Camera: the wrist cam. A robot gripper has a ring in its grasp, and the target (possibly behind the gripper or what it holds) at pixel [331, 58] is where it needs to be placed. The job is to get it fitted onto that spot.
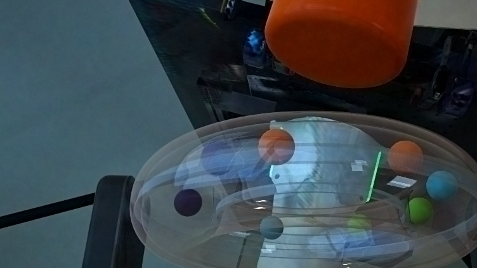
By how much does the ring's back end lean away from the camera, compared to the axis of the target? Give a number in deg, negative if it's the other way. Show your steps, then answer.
If it were straight, the ring would be seen about 74° from end-on
It's seen about 69° from end-on
Its back end leans 74 - 69 = 5° toward the camera, so its leading end points away from the camera
Answer: -5

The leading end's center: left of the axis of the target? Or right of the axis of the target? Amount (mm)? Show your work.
Leading end at (310, 173), target at (331, 58)
Gap along the axis ≈ 33.5 mm
Pushed straight on, it lands at (339, 59)
Its miss has a component of 8.2 px right
Scale that way ≈ 3.64 px/mm
Offset = 8.2 / 3.64 = 2.3 mm
Answer: 2.3 mm right

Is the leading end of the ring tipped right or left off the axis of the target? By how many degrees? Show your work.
Leading end at (310, 173)
20 mm back along its center line: (310, 253)
If it were straight, that would be at (290, 251)
The difference has a component of 19.9 px right
At about 4.23 px/mm, that's 19.9 / 4.23 = 4.7 mm
Its back end leans asin(4.7 / 20) = 14° that way, so its leading end points left
Answer: 14° left

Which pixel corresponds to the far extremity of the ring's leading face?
(301, 214)

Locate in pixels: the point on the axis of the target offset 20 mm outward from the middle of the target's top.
(314, 123)

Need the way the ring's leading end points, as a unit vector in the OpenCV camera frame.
[0.00, -0.90, 0.43]

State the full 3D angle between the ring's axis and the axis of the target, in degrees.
15
